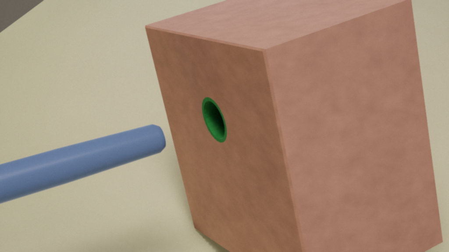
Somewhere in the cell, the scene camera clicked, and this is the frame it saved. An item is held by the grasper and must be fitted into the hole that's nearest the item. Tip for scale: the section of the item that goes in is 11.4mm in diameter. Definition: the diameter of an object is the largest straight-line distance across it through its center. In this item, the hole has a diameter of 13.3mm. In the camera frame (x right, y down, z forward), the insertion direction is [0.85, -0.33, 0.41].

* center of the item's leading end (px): (161, 136)
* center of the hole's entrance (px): (214, 119)
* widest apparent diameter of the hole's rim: 40 px
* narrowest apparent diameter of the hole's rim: 16 px
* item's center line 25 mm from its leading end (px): (89, 157)
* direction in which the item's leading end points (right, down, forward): [0.89, -0.27, 0.36]
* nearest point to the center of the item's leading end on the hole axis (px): (171, 136)
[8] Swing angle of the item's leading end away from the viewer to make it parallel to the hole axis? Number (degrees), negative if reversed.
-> 3
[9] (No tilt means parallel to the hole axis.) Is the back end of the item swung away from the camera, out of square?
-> Yes
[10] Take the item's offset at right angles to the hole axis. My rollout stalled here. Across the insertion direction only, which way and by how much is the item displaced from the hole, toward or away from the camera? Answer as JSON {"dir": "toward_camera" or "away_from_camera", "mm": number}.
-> {"dir": "away_from_camera", "mm": 9.6}
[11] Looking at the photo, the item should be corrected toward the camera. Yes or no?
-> Yes
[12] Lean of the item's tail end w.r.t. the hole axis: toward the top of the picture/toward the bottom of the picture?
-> up
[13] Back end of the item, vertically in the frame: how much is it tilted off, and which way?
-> 4°, up
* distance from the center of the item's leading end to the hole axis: 0.0097 m
